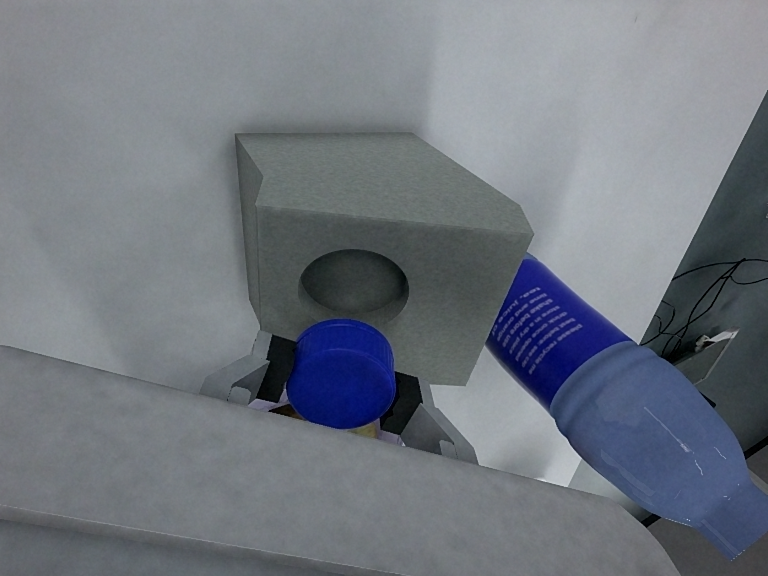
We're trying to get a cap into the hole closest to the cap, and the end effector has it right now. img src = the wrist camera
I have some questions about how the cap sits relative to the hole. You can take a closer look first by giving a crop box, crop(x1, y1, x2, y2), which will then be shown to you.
crop(230, 220, 490, 480)
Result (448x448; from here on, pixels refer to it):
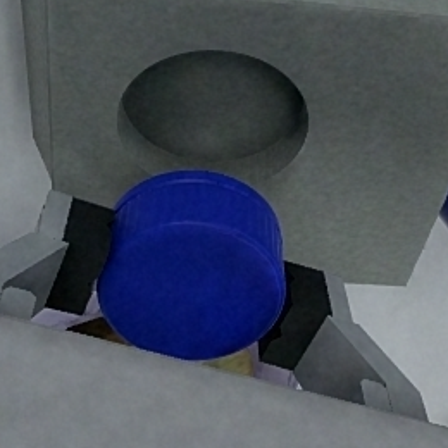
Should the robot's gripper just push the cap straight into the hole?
Not yet. Tilt the cap's rear end 12° away from the viewer, pivoting on its leading end. Move the cap 4.1 mm to the right and 16.9 mm toward the viewer. Then guide it straight in.
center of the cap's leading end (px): (193, 242)
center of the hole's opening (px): (212, 126)
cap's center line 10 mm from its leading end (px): (192, 271)
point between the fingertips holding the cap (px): (189, 252)
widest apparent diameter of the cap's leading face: 177 px
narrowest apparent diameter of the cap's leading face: 139 px
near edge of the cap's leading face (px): (193, 168)
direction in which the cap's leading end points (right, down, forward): [-0.06, -0.50, 0.86]
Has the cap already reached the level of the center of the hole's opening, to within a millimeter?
no
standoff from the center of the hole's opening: 20.8 mm
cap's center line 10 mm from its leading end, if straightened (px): (192, 278)
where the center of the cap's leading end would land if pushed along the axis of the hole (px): (195, 176)
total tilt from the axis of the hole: 12°
